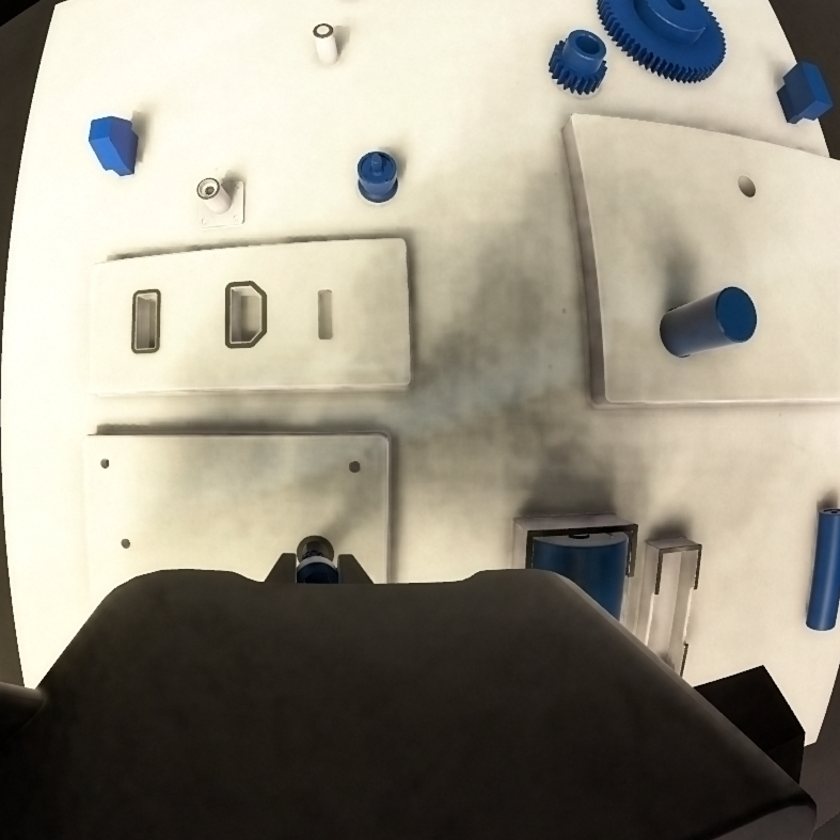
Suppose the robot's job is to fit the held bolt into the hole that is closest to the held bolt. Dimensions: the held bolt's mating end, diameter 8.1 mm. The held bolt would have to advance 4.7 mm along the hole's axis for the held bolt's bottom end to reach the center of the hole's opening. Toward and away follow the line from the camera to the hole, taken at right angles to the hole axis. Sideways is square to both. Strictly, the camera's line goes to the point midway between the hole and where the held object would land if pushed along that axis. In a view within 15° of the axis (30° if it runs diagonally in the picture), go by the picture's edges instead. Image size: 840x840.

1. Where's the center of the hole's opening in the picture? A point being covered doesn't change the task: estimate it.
(315, 553)
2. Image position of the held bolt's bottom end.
(313, 561)
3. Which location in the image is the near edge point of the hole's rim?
(321, 542)
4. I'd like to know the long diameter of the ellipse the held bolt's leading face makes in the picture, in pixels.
25 px
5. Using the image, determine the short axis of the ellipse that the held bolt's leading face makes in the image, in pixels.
24 px
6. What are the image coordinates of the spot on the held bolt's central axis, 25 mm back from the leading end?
(316, 581)
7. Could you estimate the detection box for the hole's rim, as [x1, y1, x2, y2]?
[302, 540, 328, 566]
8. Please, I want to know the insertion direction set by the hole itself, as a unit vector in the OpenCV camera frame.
[0.17, 0.02, 0.98]
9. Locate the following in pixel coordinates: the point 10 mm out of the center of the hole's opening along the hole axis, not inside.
(310, 561)
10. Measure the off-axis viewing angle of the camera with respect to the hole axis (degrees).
16°
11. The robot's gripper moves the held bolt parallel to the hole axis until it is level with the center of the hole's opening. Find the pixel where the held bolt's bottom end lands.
(315, 558)
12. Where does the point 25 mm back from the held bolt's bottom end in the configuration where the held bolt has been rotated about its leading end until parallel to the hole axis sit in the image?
(301, 584)
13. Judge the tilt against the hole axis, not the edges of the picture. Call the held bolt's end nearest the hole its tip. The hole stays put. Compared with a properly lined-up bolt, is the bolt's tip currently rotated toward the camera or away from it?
The tip is rotated 7° away from the camera.
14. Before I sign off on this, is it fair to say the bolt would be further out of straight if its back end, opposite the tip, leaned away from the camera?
No
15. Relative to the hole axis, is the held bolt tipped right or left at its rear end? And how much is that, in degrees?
right, 8°
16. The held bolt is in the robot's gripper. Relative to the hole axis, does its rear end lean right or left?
right
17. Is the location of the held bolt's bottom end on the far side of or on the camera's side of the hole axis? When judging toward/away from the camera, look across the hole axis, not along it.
far side
